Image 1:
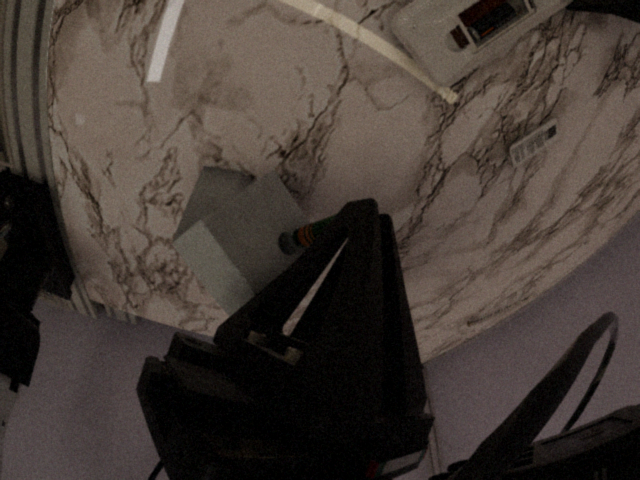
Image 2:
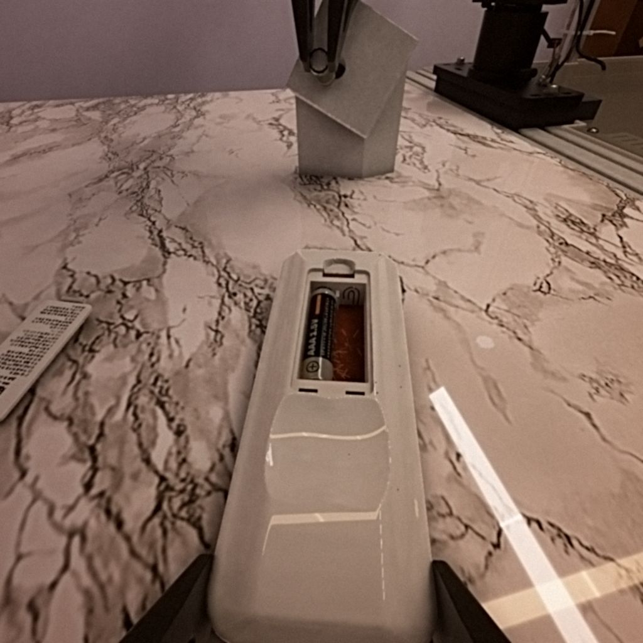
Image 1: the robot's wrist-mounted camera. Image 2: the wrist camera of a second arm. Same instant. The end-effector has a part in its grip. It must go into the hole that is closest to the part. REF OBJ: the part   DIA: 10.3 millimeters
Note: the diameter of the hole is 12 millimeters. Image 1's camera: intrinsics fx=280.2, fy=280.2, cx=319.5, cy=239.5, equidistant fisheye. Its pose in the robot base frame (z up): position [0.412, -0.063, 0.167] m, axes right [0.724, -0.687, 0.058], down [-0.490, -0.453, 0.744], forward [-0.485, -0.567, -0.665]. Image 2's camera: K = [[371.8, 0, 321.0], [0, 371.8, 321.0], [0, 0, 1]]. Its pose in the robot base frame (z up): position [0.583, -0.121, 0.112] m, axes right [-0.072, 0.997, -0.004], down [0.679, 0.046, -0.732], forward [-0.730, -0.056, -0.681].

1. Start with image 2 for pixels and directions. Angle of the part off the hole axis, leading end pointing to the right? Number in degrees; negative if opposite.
1
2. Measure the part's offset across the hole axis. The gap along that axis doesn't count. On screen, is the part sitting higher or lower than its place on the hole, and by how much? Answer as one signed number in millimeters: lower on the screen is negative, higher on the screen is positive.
-4.7 mm
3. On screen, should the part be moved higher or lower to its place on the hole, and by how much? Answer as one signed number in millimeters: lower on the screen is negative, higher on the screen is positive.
+4.7 mm
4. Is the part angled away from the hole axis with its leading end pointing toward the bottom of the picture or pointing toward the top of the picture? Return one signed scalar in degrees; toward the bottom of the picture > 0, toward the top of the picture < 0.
0
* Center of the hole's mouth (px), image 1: (287, 243)
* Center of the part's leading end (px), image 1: (298, 238)
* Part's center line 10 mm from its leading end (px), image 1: (312, 234)
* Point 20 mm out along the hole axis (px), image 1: (315, 232)
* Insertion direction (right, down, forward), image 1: [-0.71, 0.25, 0.66]
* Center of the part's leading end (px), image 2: (326, 76)
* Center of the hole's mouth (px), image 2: (335, 66)
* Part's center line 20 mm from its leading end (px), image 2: (323, 69)
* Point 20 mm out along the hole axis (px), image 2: (333, 59)
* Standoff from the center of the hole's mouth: 1.4 mm
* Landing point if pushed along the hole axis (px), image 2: (326, 76)
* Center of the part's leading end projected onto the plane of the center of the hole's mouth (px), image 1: (296, 239)
